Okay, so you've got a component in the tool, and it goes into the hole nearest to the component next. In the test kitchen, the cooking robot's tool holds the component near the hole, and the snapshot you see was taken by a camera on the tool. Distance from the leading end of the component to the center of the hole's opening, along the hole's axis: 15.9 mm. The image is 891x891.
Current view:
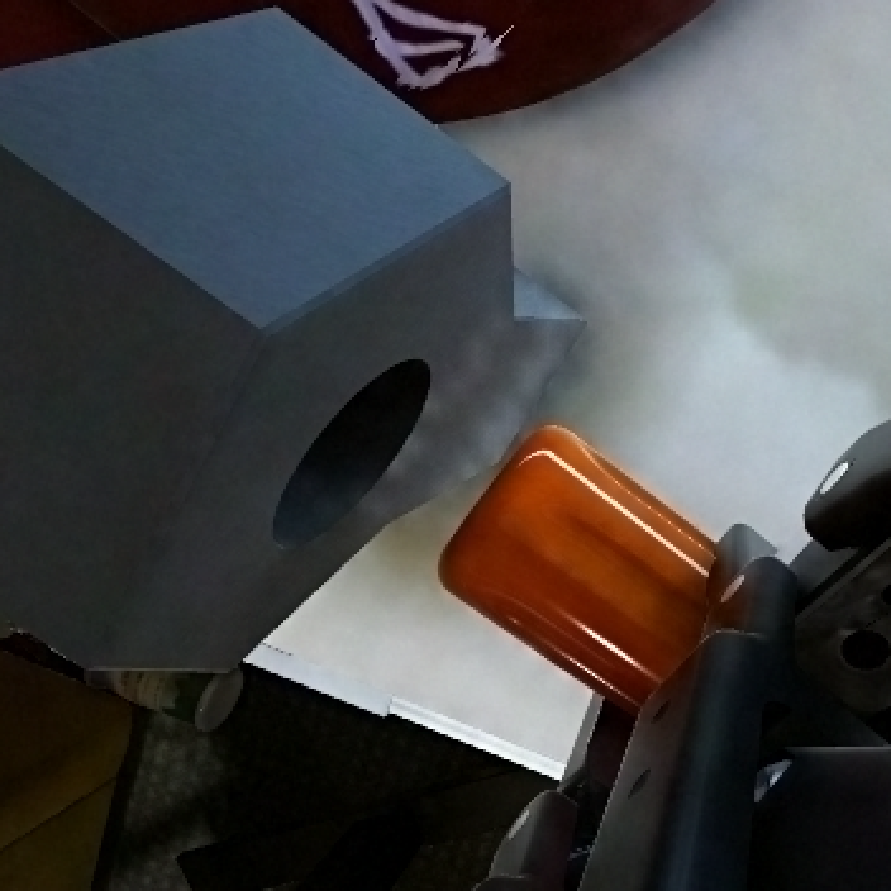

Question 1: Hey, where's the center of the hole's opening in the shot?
[357, 454]
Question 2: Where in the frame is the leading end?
[486, 494]
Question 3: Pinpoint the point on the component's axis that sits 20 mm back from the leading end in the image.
[592, 570]
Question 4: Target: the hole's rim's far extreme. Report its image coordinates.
[385, 471]
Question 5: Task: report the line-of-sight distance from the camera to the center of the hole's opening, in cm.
12.7 cm
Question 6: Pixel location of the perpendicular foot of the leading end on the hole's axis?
[452, 521]
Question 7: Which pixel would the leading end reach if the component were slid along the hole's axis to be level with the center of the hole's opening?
[399, 432]
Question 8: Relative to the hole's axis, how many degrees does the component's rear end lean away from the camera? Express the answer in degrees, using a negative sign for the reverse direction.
7
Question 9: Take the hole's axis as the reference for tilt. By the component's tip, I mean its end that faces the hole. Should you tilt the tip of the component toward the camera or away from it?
away
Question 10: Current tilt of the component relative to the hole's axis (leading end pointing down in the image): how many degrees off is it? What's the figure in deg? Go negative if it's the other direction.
0
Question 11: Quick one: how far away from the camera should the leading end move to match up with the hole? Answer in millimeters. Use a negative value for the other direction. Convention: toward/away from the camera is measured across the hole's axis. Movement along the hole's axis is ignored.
-9.1
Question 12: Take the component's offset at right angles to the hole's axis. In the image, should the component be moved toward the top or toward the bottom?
Bottom
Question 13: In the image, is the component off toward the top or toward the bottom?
Top
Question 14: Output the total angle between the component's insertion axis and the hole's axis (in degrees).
7
